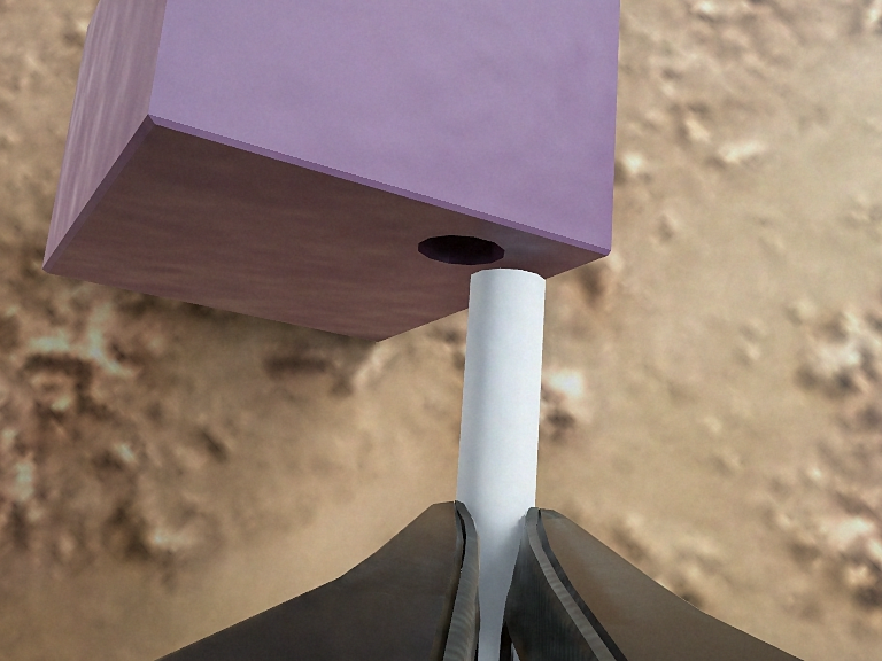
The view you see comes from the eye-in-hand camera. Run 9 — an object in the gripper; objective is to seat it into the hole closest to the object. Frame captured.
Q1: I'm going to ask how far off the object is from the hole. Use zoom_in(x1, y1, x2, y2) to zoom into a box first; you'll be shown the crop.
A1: zoom_in(300, 90, 740, 530)
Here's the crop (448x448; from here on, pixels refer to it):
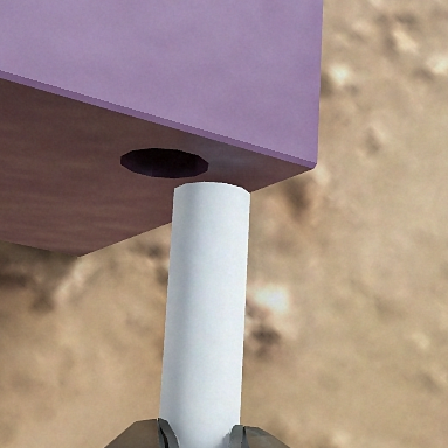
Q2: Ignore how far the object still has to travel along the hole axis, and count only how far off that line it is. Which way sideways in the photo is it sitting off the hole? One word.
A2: right
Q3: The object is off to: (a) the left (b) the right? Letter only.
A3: b
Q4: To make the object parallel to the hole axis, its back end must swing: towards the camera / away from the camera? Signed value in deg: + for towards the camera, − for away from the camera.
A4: 0.0
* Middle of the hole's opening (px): [164, 164]
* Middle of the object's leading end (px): [211, 194]
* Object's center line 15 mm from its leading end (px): [203, 337]
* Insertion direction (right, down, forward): [0.08, -0.97, 0.25]
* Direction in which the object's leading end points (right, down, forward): [0.07, -0.97, 0.25]
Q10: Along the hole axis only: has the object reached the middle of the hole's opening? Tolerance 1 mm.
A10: No
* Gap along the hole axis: 2.8 mm
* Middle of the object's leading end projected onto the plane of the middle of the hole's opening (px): [213, 168]
